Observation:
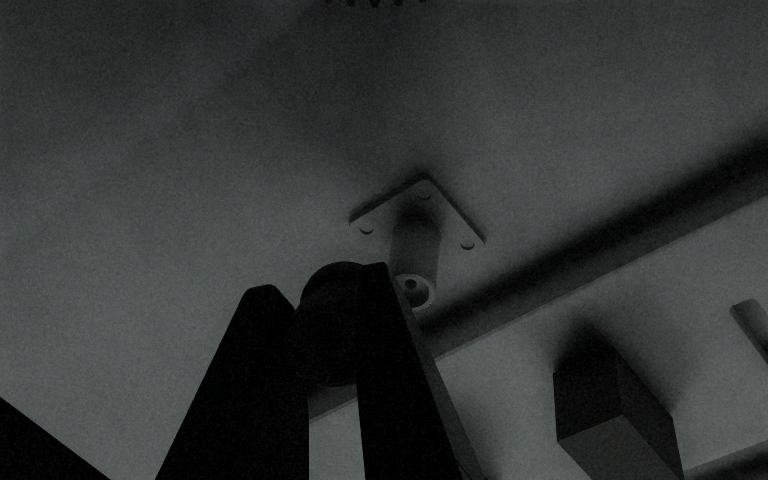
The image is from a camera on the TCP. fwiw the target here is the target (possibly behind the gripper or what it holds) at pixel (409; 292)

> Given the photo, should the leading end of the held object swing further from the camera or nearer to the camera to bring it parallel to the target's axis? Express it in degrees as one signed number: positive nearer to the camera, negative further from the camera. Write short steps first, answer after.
If it were straight, the held object would be seen about 41° from end-on
It's seen about 28° from end-on
Its back end leans 41 - 28 = 13° nearer to the camera, so its leading end points further from the camera
Final answer: 13
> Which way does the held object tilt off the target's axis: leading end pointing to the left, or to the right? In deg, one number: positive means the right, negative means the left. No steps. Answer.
6
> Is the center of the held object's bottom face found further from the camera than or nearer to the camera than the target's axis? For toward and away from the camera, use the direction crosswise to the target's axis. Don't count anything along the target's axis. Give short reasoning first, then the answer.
Leading end at (349, 303), target at (409, 292)
Gap along the axis ≈ 2.4 mm
Pushed straight on, it lands at (351, 293)
Its miss has a component of 10.3 px further from the camera
Scale that way ≈ 4.81 px/mm
Offset = 10.3 / 4.81 = 2.1 mm
Final answer: further
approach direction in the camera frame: [0.10, -0.59, 0.80]
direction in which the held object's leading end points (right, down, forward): [0.17, -0.37, 0.92]
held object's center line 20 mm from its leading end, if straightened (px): (330, 395)
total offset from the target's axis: 9.3 mm
